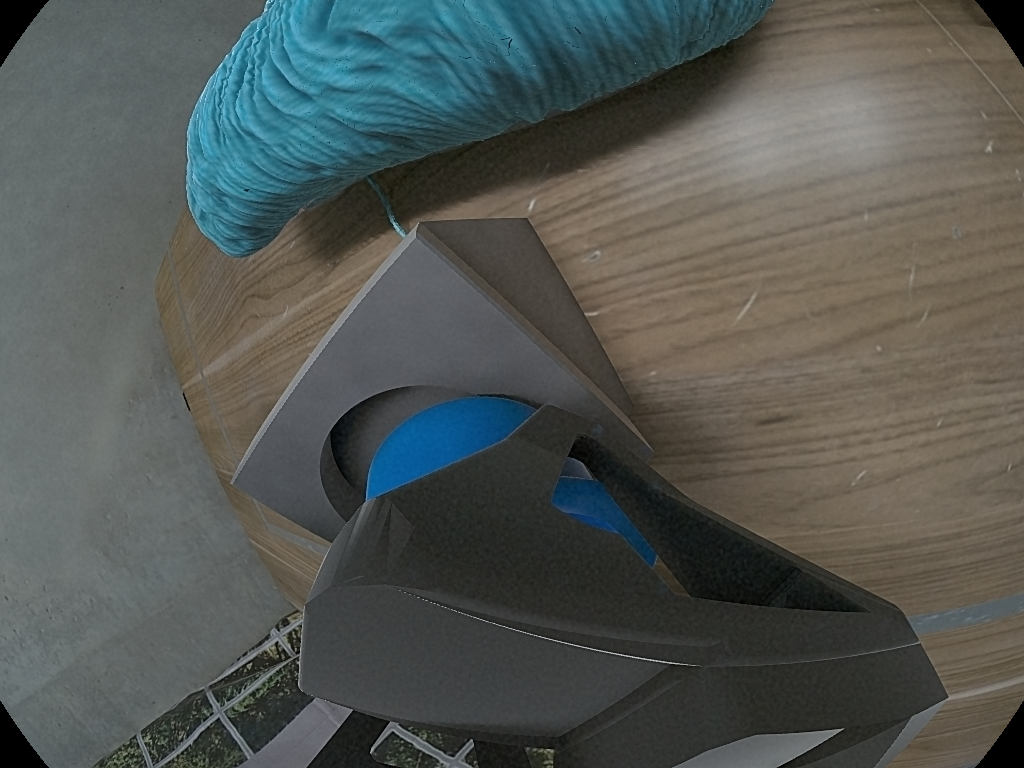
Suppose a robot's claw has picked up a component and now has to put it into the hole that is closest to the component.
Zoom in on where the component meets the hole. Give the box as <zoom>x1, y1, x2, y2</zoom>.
<zoom>210, 140, 740, 670</zoom>
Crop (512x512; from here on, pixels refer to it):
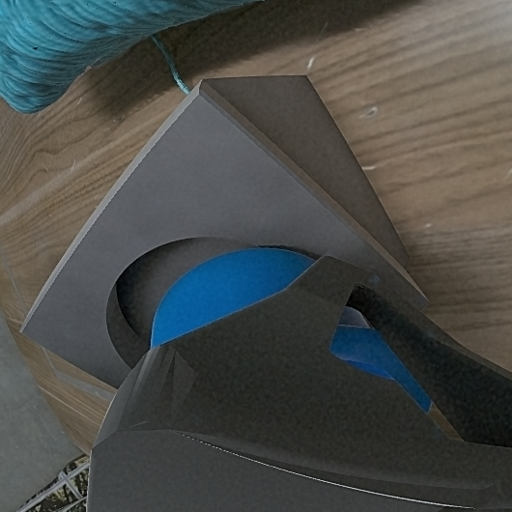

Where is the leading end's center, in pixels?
(252, 329)

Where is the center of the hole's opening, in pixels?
(209, 329)

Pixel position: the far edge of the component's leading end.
(255, 389)

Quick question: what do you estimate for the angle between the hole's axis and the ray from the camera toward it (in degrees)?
41 degrees

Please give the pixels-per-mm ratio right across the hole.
3.0

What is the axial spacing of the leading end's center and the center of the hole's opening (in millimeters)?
3.4 mm

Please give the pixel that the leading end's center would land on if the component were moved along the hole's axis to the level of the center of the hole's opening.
(251, 323)

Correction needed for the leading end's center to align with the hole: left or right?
left

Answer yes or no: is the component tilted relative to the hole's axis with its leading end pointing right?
no

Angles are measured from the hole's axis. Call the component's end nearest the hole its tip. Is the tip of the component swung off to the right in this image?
No.

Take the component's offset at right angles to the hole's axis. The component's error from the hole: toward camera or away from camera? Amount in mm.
Toward camera, 1.5 mm.

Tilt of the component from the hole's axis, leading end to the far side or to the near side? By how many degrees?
near side, 2 degrees
